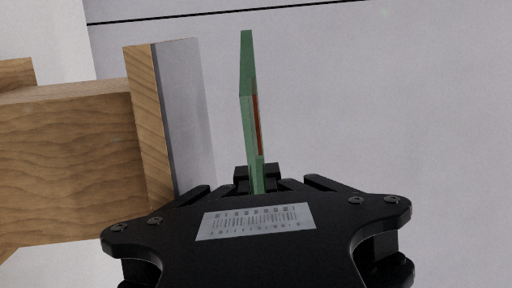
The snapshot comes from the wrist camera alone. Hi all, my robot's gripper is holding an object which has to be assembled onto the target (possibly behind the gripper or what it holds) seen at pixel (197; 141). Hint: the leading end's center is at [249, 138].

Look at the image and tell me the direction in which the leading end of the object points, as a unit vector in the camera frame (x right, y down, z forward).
[-1.00, 0.10, -0.01]
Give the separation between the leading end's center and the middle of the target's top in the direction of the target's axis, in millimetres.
28.5 mm
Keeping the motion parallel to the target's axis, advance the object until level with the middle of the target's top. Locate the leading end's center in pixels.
[197, 144]
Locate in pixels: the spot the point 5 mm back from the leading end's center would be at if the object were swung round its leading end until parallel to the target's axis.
[258, 137]
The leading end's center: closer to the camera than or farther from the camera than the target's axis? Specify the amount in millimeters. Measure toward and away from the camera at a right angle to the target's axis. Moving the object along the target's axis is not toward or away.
Can't tell exactly from this view: probably between 14.0 mm closer and 1.0 mm farther. I'd look again from closer, or from another side.
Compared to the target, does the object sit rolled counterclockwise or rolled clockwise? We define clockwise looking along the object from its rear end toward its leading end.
counterclockwise
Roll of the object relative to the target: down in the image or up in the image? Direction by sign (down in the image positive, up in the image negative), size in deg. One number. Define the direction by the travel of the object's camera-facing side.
12.9
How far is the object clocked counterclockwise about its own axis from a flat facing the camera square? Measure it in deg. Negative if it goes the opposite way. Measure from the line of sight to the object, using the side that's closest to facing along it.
29.2
